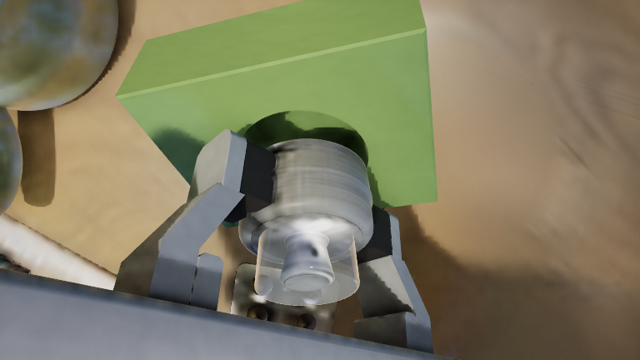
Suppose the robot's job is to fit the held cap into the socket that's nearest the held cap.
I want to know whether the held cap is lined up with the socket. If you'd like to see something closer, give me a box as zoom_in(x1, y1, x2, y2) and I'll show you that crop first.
zoom_in(180, 40, 460, 320)
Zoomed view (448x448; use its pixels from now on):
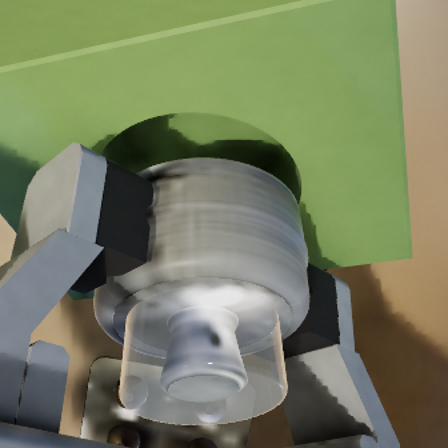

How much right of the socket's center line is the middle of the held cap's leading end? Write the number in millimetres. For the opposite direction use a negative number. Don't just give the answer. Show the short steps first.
Leading end at (201, 219), socket at (198, 191)
Gap along the axis ≈ 4.6 mm
Pushed straight in, it lands at (202, 202)
Its miss has a component of 5.1 px right
Scale that way ≈ 4.87 px/mm
Offset = 5.1 / 4.87 = 1.0 mm
=> 1.0

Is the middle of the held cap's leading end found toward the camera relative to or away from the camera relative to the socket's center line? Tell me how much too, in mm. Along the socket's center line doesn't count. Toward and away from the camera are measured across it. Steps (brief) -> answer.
Leading end at (201, 219), socket at (198, 191)
Gap along the axis ≈ 4.6 mm
Pushed straight in, it lands at (202, 202)
Its miss has a component of 10.8 px away from the camera
Scale that way ≈ 3.21 px/mm
Offset = 10.8 / 3.21 = 3.4 mm
=> away, 3.4 mm

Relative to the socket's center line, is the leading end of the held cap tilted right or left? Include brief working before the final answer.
Leading end at (201, 219)
30 mm back along its center line: (204, 358)
If it were straight, that would be at (191, 353)
The difference has a component of 13.7 px right
At about 5.73 px/mm, that's 13.7 / 5.73 = 2.4 mm
Its back end leans asin(2.4 / 30) = 5° that way, so its leading end points left
=> left

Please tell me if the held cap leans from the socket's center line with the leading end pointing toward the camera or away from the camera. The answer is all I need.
toward
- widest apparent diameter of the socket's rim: 207 px
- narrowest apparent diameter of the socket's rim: 139 px
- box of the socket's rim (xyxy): [95, 112, 301, 252]
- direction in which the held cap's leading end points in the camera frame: [-0.04, -0.82, 0.58]
